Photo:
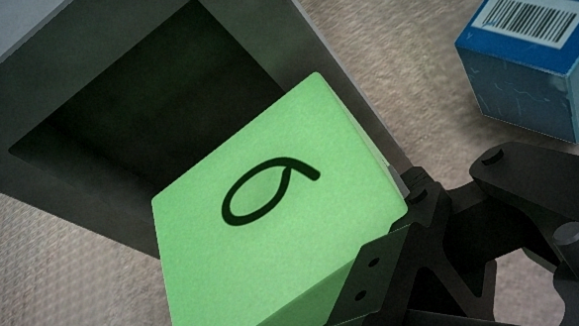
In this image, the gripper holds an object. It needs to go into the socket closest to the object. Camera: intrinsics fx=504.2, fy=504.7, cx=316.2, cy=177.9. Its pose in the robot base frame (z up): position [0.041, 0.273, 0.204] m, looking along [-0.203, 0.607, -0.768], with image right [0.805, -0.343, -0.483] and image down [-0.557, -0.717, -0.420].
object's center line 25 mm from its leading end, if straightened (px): [308, 239]
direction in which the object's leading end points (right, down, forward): [-0.33, -0.64, 0.70]
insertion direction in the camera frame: [-0.34, -0.72, 0.61]
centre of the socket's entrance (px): [182, 140]
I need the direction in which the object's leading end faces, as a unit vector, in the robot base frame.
[-0.05, 0.99, -0.11]
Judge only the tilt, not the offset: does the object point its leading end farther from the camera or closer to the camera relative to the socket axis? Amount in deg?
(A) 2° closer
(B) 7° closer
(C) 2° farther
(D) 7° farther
D
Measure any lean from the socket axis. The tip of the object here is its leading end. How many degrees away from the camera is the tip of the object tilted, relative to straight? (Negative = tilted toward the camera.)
7°
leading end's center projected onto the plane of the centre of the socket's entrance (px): [275, 161]
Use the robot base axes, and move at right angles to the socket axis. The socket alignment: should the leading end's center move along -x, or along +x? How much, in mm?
16.0 mm -x
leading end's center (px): [286, 187]
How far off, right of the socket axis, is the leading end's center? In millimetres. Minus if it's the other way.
29.7
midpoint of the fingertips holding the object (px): [318, 253]
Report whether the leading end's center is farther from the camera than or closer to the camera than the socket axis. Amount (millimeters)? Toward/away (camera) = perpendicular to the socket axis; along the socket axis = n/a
26.0 mm farther
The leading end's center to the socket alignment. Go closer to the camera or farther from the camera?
closer
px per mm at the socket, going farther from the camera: 2.2
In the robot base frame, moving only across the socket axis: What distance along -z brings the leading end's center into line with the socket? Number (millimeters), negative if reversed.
-36.1
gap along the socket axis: 13.9 mm
